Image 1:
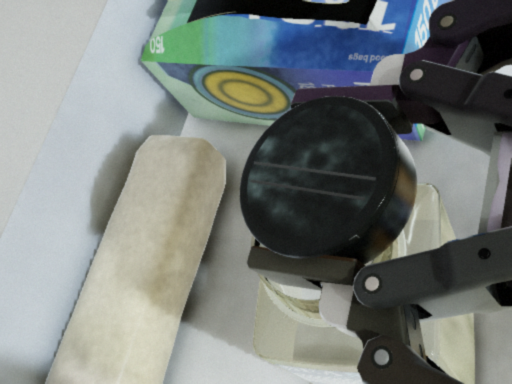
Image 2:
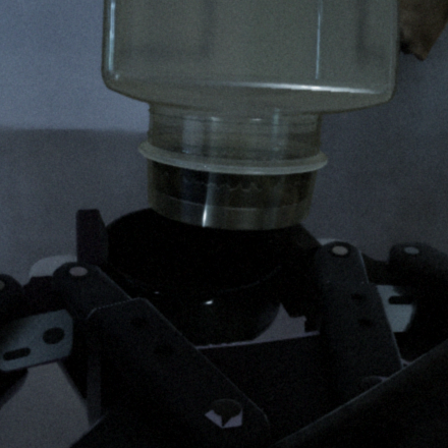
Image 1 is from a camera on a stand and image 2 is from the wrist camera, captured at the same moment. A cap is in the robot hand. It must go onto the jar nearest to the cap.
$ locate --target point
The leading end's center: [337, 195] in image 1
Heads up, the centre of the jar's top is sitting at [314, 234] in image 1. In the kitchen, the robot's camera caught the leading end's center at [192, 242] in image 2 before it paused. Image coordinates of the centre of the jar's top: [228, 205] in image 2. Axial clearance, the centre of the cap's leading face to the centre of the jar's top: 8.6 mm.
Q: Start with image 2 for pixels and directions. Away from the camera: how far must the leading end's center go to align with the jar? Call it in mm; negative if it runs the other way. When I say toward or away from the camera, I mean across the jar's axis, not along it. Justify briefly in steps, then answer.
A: Image 2: leading end at [192, 242], jar at [228, 205]
Image 1: leading end at [337, 195], jar at [314, 234]
Let g be the gap along the axis, d the offset away from image 2's camera, and s the offset to the right in image 2
s ≈ -9.4 mm
In image 2 it looks 11.2 mm out along the axis: 0.97 g - 0.25 d - 0.01 s = 11.2
In image 1 it looks 14.5 mm across the axis (right is positive): -0.8 d - 0.6 s = 14.5
Solving: g = 8.6 mm, d = -11.1 mm
Answer: 11.1

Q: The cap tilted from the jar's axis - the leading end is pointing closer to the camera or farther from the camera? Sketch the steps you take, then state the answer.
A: Leading end at [192, 242]
10 mm back along its center line: [190, 272]
If it were straight, that would be at [189, 274]
The difference has a component of 2.0 px farther from the camera
At about 1.3 px/mm, that's 2.0 / 1.3 = 1.5 mm
Its tail end leans asin(1.5 / 10) = 9° that way, so its leading end points closer to the camera
Answer: closer

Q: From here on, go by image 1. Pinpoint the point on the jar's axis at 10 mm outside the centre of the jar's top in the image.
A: [305, 223]

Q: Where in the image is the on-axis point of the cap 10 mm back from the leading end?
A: [324, 183]

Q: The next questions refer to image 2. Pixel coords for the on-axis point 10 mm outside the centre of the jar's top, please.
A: [225, 237]

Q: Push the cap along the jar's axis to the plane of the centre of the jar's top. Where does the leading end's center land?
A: [195, 213]

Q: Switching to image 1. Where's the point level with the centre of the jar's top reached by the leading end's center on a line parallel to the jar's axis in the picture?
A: [344, 205]

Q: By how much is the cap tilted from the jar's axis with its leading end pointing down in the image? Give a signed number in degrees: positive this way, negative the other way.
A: 0
